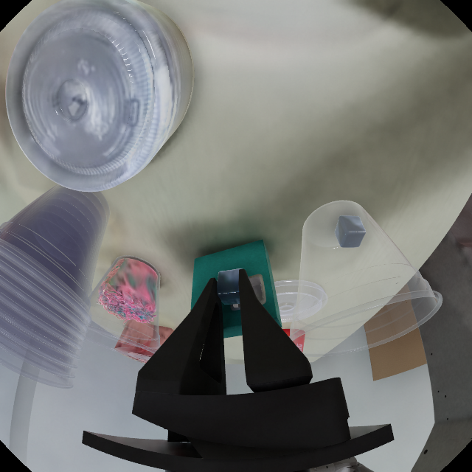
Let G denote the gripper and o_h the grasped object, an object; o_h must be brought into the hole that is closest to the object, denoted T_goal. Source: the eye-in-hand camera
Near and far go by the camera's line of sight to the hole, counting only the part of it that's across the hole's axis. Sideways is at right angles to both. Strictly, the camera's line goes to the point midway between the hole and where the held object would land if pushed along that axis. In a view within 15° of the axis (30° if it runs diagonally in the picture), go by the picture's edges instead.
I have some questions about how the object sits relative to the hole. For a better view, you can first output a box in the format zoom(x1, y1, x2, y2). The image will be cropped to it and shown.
zoom(180, 250, 280, 350)
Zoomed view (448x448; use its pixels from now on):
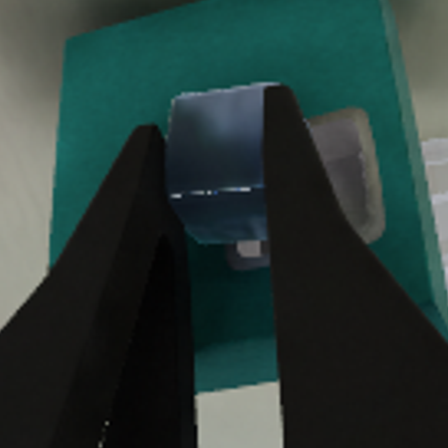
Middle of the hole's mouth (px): [299, 186]
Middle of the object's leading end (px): [259, 191]
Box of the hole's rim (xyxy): [231, 115, 374, 260]
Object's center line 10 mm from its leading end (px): [237, 162]
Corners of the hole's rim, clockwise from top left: [231, 146], [357, 115], [374, 230], [238, 260]
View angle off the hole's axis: 33 degrees
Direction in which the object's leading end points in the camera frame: [0.31, 0.62, 0.72]
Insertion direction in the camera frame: [0.34, 0.65, 0.68]
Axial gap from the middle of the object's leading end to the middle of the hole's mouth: 2.6 mm
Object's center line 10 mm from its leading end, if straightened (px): [235, 159]
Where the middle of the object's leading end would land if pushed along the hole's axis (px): [264, 198]
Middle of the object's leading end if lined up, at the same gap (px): [294, 179]
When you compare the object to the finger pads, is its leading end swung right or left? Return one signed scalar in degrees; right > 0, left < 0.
8
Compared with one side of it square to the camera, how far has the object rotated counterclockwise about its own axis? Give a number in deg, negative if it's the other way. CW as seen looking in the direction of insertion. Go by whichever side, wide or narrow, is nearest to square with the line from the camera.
-35
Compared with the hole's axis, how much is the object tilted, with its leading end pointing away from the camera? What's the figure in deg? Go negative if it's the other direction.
4
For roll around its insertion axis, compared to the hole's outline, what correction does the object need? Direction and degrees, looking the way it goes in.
Counterclockwise 8°
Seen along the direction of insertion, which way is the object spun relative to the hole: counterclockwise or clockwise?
It's spun clockwise.
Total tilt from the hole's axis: 4 degrees
